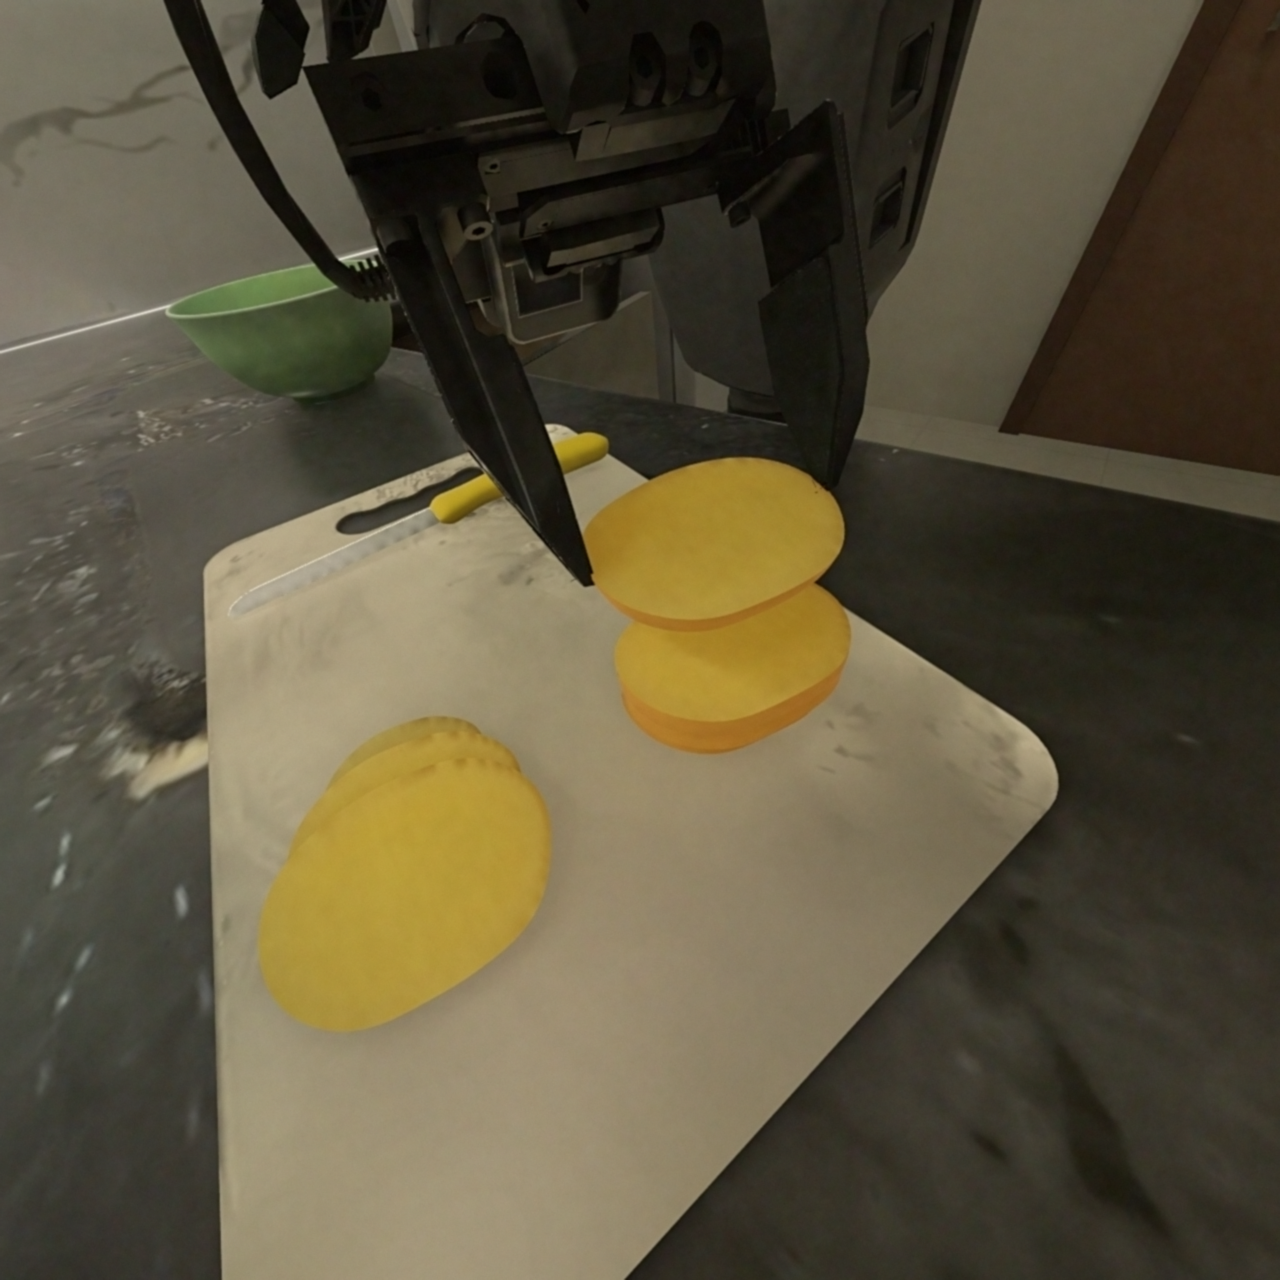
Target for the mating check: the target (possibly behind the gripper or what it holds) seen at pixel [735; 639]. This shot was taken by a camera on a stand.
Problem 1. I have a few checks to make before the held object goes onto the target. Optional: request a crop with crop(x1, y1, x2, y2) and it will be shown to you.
crop(570, 340, 1010, 780)
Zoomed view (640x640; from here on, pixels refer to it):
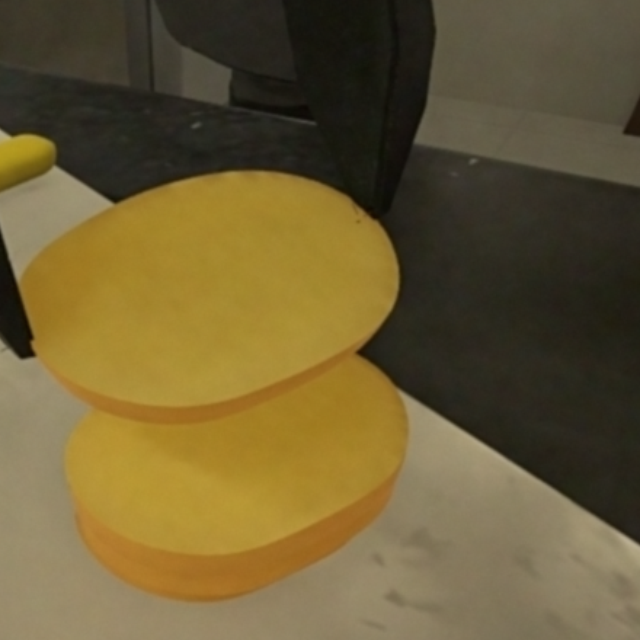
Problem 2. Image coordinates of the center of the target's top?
(240, 435)
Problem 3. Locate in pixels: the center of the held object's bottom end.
(207, 298)
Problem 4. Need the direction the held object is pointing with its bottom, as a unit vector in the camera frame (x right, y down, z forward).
[0.02, 0.54, 0.84]
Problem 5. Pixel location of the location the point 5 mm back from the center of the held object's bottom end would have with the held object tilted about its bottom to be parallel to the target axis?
(207, 276)
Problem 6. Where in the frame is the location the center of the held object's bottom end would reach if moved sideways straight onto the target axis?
(247, 337)
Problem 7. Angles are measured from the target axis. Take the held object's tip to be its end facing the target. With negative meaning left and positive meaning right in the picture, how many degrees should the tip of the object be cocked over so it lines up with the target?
6°
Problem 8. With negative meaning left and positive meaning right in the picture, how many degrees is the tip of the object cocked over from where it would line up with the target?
-6°
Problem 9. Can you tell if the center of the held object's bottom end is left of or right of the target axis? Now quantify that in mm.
7.5 mm left
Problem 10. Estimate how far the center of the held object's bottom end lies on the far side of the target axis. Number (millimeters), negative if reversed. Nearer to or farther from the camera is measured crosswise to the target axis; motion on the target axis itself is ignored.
11.1
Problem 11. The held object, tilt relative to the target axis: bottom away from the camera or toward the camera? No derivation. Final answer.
away
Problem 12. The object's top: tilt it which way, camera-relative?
Away from the camera.
